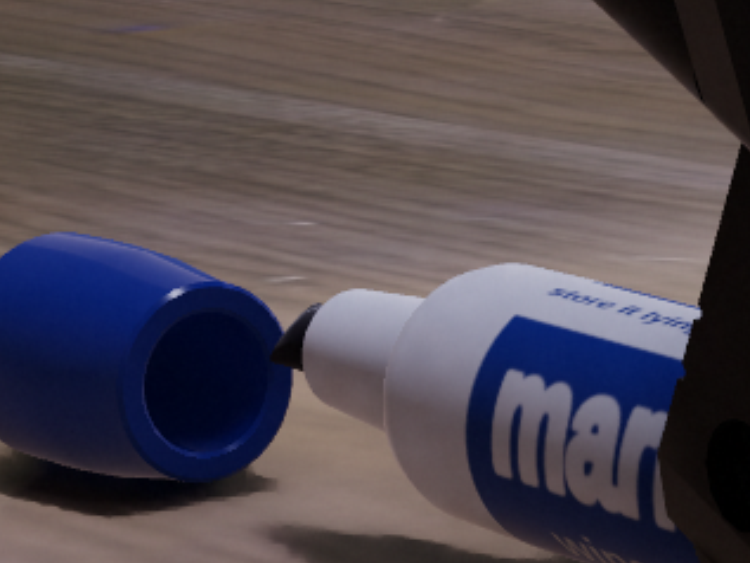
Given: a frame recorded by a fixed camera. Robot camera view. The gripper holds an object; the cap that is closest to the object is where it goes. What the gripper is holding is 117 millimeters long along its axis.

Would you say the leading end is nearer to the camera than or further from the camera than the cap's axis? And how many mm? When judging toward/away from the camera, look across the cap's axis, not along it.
Nearer, 2 mm
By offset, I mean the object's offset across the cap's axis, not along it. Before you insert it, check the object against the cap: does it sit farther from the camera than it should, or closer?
Closer
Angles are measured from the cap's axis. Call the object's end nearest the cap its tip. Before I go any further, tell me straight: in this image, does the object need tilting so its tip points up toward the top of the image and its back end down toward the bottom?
No
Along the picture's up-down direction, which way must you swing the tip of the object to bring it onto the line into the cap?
Downward
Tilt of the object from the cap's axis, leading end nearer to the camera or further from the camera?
Nearer
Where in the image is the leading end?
(279, 340)
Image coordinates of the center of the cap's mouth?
(208, 382)
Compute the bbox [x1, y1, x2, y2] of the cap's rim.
[146, 312, 268, 453]
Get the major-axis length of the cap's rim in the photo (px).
142 px
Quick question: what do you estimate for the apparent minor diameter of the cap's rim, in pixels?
120 px
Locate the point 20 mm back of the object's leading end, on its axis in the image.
(433, 387)
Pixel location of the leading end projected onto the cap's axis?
(286, 402)
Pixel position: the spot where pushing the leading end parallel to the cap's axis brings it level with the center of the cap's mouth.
(201, 322)
